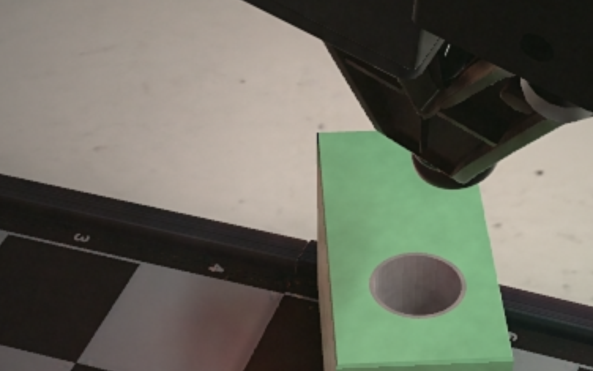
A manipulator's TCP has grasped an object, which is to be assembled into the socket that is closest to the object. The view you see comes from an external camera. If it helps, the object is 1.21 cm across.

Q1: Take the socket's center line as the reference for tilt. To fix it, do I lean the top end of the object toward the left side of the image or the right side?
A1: Right side
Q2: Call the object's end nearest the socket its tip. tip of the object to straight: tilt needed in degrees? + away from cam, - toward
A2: -12°
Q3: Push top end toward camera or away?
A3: away
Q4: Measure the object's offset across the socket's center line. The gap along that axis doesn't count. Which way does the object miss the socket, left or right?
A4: right
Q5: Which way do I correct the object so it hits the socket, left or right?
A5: left
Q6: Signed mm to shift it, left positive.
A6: 5 mm
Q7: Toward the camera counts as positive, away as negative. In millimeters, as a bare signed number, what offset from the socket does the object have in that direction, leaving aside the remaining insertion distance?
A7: 3
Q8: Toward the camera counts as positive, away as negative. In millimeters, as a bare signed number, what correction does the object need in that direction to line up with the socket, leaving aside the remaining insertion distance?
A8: -3
